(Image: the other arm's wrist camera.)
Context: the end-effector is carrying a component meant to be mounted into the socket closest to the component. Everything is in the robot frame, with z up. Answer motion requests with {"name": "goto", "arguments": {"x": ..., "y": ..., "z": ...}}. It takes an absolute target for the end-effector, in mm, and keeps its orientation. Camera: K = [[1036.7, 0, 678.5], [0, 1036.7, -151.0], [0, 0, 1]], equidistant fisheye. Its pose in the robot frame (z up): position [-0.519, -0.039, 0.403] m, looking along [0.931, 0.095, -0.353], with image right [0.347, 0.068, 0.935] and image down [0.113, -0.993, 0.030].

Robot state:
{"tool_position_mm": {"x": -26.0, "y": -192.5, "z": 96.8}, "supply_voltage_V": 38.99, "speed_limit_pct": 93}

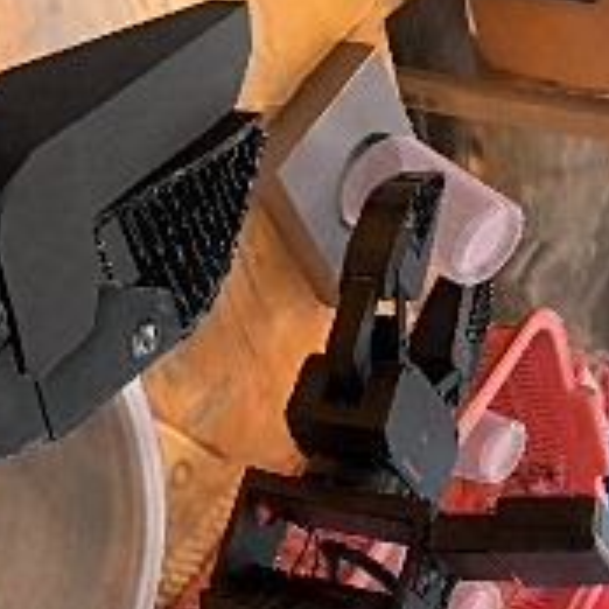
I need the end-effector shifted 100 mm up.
{"name": "goto", "arguments": {"x": -26.0, "y": -192.5, "z": 196.8}}
